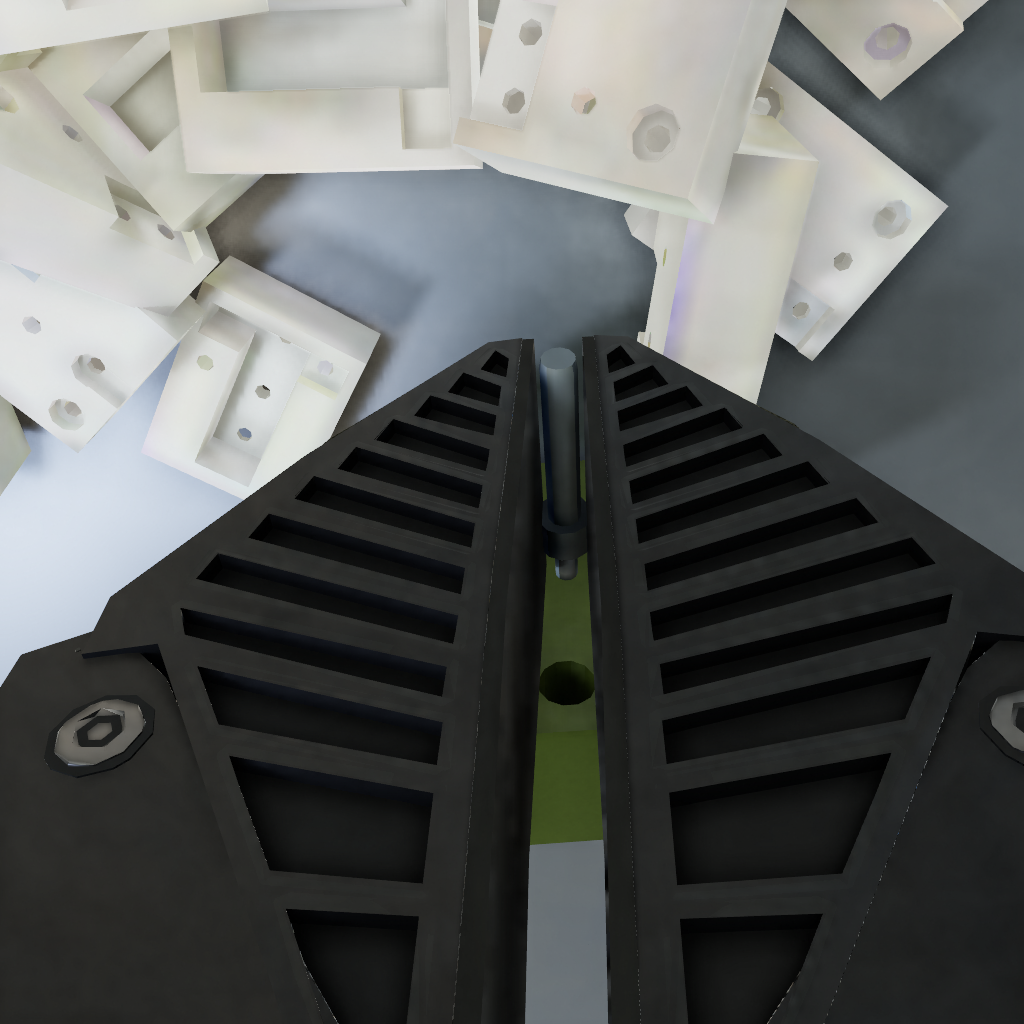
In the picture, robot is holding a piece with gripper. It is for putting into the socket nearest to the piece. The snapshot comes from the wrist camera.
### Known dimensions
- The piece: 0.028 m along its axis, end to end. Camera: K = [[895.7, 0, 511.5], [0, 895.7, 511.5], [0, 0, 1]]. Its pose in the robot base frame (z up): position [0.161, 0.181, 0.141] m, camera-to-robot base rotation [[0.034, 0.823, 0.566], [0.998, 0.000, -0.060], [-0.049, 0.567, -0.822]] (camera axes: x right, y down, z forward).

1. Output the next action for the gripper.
Swing the piece's rear end 9° away from the viewer, pivoting on its leading end. Shift the piece 6.5 mm away from the viewer. Then push it straight in.

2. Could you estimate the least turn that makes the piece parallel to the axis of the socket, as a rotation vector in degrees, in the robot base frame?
[0, -9, -1]

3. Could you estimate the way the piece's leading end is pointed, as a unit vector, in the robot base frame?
[0.99, 0.02, -0.16]
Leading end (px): [566, 571]
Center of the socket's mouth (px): [567, 682]
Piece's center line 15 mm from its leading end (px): [563, 469]
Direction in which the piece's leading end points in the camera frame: [0.06, 0.72, 0.69]
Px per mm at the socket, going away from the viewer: 5.5
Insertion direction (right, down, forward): [0.03, 0.82, 0.57]

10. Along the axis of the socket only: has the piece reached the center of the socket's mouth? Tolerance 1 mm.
No
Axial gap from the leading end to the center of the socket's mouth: 23.8 mm
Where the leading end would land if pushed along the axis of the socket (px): [566, 719]
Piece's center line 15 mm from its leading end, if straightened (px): [566, 454]
